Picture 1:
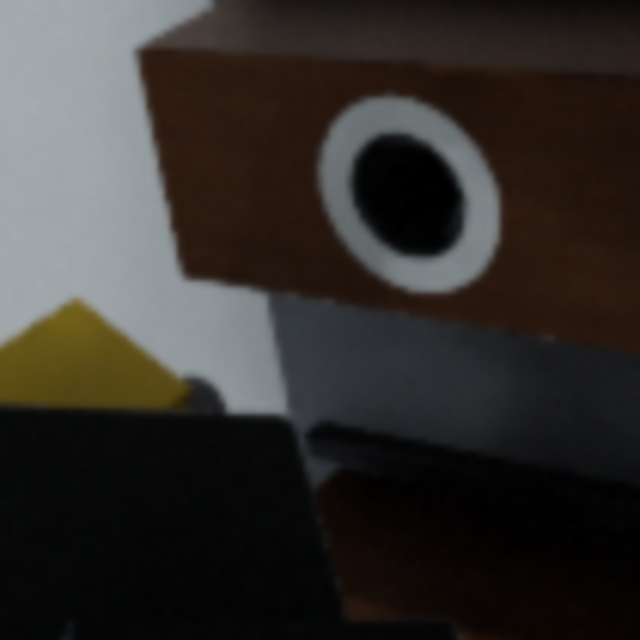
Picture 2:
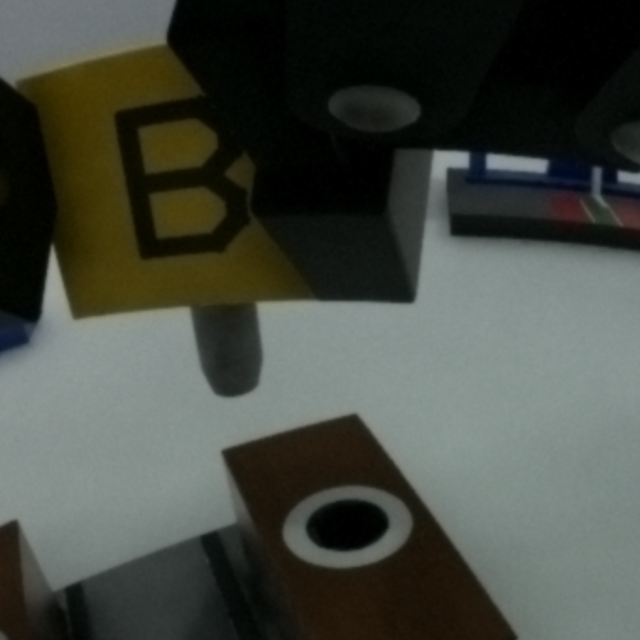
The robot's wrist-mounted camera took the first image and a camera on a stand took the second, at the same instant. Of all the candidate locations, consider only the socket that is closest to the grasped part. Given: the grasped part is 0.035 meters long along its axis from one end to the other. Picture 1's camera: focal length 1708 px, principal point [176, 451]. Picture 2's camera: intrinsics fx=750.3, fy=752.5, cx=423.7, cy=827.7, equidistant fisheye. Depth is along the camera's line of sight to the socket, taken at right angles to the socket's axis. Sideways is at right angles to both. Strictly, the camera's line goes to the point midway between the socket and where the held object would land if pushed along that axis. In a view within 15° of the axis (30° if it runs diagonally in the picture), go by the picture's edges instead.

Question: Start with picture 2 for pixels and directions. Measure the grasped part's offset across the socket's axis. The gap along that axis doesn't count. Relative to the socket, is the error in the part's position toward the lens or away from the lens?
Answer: Away from the lens
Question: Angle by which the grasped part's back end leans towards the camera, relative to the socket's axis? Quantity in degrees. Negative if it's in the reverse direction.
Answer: -1
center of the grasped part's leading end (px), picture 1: [203, 404]
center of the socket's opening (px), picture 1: [407, 196]
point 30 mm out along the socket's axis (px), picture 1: [118, 412]
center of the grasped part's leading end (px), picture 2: [236, 387]
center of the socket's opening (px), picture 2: [347, 524]
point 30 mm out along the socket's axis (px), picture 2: [325, 264]
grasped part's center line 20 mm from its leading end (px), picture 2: [207, 197]
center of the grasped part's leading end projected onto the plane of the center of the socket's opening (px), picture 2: [260, 513]
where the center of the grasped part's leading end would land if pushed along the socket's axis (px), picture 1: [345, 293]
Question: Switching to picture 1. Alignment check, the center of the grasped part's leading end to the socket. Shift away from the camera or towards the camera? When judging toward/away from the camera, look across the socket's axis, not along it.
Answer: towards
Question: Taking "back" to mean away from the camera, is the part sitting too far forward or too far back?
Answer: too far back
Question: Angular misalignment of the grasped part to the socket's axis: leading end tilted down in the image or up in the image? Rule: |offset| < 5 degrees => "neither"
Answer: neither
